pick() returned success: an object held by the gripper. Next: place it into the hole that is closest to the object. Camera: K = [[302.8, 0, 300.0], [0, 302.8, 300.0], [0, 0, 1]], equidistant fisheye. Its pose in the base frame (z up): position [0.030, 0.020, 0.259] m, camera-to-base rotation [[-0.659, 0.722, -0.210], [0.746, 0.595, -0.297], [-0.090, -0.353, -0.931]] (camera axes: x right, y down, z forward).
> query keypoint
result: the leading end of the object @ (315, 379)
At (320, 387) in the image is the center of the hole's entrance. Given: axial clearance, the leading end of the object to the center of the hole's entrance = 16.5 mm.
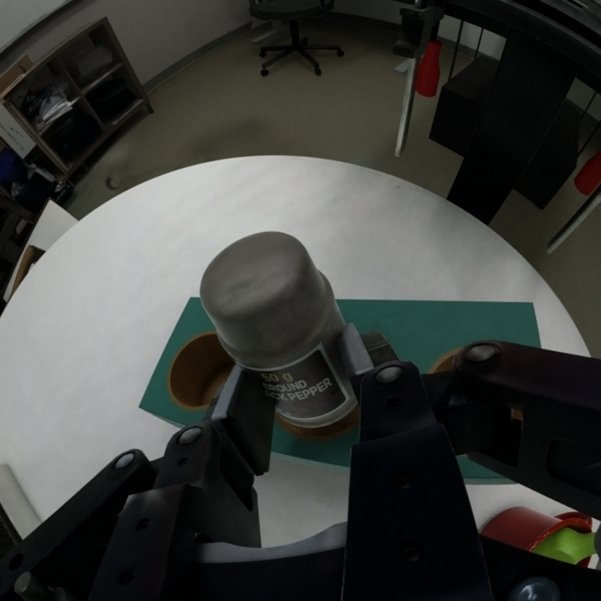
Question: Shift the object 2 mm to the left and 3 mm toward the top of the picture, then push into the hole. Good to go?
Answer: Not yet. Swing the object's rear end 2.2° toward the bottom of the picture, pivoting on its leading end. Then make that move, and slide it straight in.
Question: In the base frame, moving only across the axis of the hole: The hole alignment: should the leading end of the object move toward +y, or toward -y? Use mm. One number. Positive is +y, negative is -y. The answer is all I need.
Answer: -3
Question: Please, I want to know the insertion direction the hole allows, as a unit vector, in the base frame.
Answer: [0.08, 0.36, -0.93]
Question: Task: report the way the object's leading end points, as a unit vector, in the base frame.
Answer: [0.11, 0.38, -0.92]
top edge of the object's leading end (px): (314, 337)
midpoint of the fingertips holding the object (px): (303, 370)
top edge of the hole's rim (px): (318, 343)
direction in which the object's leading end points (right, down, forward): [0.29, 0.63, 0.72]
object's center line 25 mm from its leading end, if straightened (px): (297, 353)
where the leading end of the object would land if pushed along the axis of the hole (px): (324, 392)
